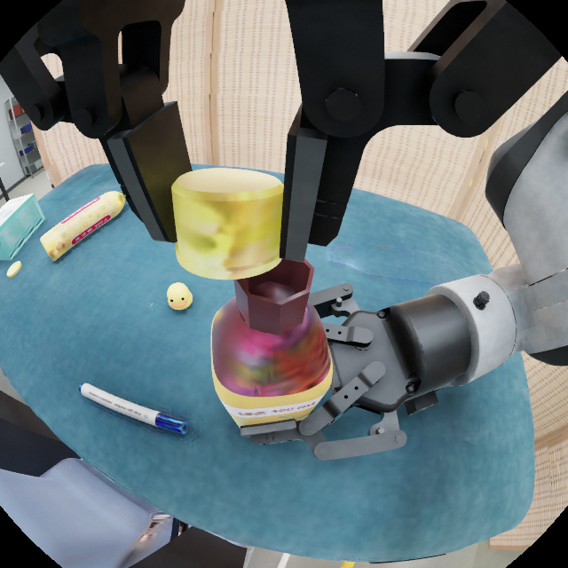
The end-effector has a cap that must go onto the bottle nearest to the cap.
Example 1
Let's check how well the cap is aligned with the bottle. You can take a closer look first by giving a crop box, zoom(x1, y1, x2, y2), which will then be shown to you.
zoom(110, 90, 370, 350)
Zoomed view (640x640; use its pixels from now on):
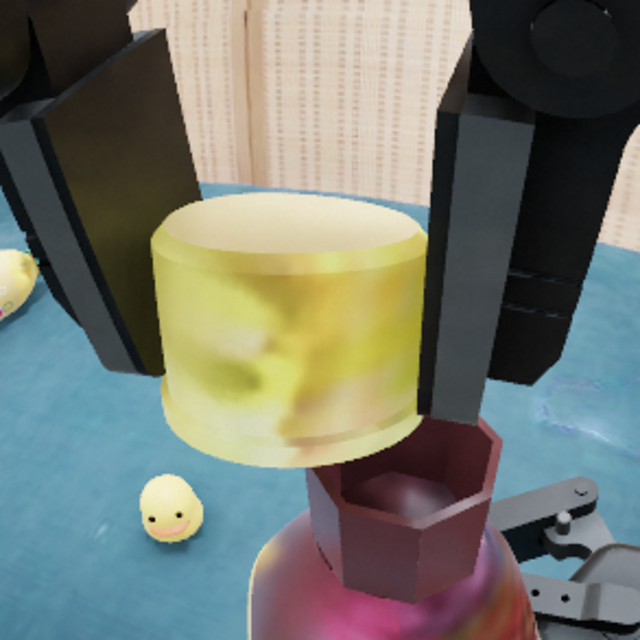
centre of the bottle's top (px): (405, 447)
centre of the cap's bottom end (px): (294, 395)
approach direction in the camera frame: [-0.07, 0.66, 0.75]
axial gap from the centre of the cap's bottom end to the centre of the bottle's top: 9 mm
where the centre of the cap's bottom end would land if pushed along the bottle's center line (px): (300, 446)
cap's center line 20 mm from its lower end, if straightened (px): (281, 254)

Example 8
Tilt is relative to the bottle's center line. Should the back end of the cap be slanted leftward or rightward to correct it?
It should be slanted leftward.

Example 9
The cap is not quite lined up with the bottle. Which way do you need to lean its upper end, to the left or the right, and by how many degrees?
To the left, 3.2°

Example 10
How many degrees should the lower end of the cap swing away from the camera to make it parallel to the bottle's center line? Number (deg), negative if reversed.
+11.9

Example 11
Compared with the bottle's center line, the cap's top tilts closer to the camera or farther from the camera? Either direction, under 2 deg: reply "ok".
farther
